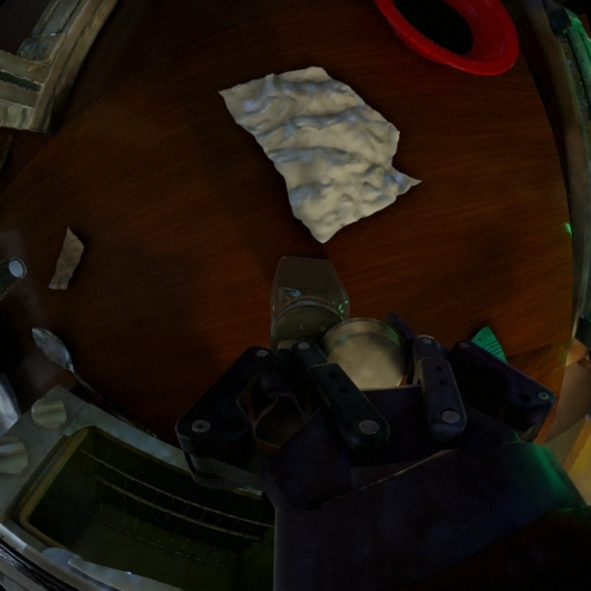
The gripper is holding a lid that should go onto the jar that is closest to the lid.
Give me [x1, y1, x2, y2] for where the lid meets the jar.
[200, 200, 510, 510]
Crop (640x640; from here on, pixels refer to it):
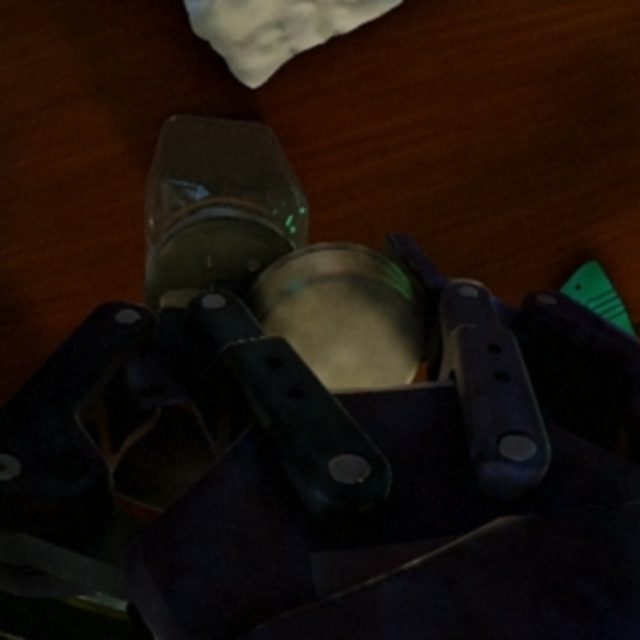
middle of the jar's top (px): [228, 301]
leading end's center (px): [330, 326]
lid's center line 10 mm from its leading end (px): [338, 351]
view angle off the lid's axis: 37 degrees
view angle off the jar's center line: 28 degrees
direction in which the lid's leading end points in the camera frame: [0.00, -0.38, 0.93]
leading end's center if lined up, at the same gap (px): [229, 306]
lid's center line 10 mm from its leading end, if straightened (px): [339, 348]
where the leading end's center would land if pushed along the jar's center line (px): [328, 321]
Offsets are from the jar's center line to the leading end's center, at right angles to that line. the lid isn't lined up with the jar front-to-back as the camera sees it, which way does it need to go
forward, toward the camera
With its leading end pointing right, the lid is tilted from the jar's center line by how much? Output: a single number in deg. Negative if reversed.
2
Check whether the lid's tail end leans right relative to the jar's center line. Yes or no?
no
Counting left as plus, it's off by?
-21.8 mm
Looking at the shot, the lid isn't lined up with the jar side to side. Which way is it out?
Right
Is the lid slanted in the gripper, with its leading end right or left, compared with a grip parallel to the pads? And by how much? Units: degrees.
0 degrees
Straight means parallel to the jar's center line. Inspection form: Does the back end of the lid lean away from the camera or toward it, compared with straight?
The back end leans 4° away from the camera.
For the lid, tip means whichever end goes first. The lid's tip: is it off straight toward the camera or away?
Toward, by 4°.
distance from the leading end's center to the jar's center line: 25.9 mm
